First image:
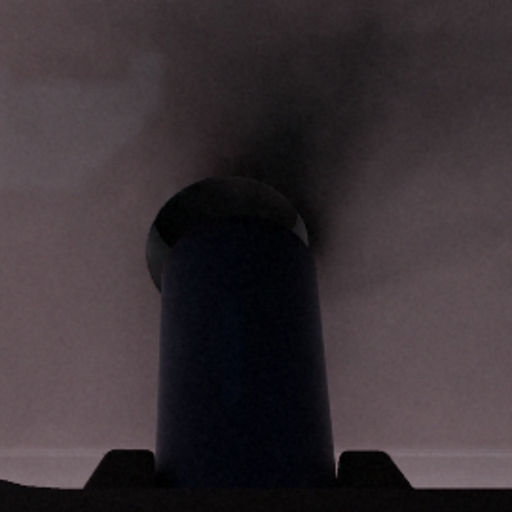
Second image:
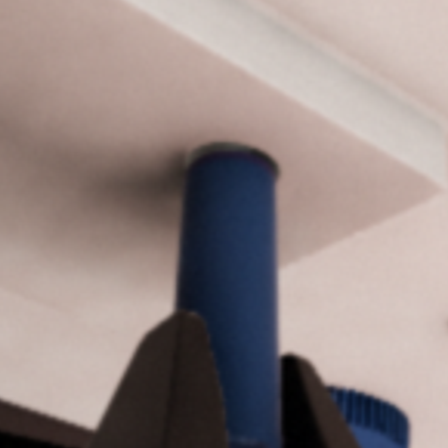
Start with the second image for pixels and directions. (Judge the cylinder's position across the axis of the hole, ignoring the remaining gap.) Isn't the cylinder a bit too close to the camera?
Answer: Yes

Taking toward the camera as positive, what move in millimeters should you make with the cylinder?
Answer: -1.9 mm

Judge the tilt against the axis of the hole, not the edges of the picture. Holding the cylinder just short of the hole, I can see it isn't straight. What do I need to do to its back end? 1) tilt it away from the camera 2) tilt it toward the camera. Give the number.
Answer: 1

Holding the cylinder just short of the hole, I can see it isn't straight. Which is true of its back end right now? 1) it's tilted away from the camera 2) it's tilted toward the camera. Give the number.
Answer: 2

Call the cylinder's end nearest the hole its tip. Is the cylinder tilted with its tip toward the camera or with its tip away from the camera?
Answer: It's tilted 8° with its tip away from the camera.

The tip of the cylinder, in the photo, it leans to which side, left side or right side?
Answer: left
